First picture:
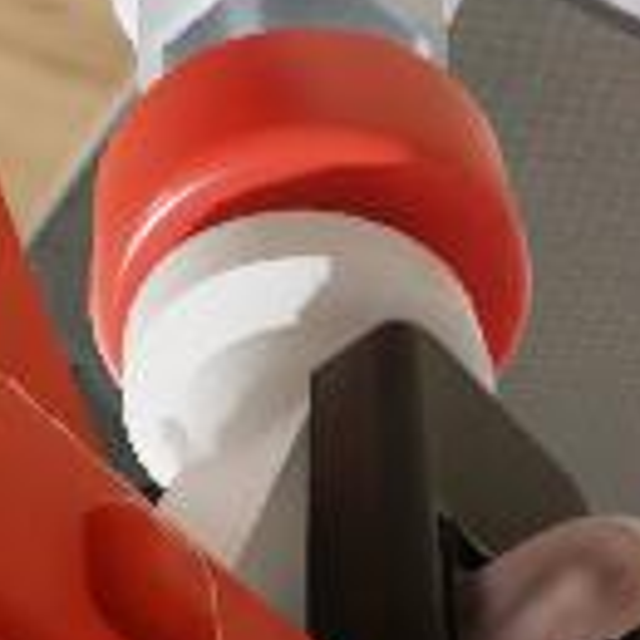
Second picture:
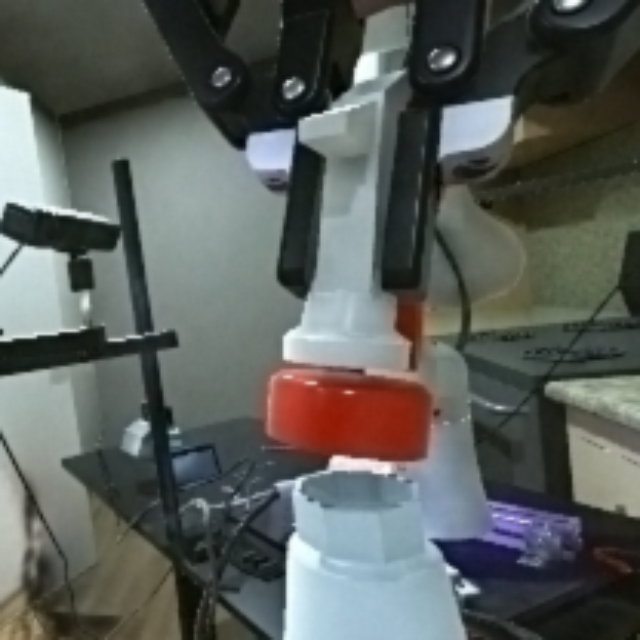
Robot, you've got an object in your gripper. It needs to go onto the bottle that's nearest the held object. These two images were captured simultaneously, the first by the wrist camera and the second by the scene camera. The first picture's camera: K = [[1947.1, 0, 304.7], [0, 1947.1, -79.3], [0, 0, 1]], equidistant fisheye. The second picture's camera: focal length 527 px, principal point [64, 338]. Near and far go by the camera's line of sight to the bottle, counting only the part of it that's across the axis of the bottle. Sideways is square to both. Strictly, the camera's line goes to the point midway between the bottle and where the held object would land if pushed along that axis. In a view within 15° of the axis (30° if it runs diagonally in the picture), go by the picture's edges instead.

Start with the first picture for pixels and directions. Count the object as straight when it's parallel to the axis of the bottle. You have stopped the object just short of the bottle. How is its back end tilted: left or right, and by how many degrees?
Right, 2°

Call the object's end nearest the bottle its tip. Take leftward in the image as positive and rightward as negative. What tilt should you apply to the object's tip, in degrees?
-2°

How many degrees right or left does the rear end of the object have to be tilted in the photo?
2° left.

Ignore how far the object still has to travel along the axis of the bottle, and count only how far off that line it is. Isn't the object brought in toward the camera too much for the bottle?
No

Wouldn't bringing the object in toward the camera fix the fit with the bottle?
Yes

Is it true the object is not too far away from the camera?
No

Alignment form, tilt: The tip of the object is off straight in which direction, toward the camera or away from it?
The tip is off straight by 11° away from the camera.
